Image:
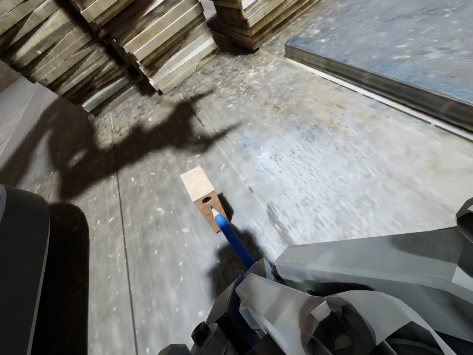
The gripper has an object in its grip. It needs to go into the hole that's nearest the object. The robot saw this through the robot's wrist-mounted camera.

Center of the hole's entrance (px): [207, 200]
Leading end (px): [210, 205]
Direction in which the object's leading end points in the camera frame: [-0.57, -0.63, 0.53]
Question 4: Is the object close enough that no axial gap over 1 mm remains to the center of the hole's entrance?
Yes
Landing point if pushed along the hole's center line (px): [210, 205]
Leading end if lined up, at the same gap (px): [207, 200]
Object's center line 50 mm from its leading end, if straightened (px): [240, 260]
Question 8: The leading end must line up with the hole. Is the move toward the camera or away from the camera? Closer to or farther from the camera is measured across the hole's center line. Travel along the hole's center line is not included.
Toward
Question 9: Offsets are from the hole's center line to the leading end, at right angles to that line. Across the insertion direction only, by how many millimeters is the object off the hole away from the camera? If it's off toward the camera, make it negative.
+10 mm
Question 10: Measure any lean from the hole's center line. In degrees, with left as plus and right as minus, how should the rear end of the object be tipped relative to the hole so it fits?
+4°
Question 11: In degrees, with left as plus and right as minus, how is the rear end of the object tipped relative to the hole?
-4°
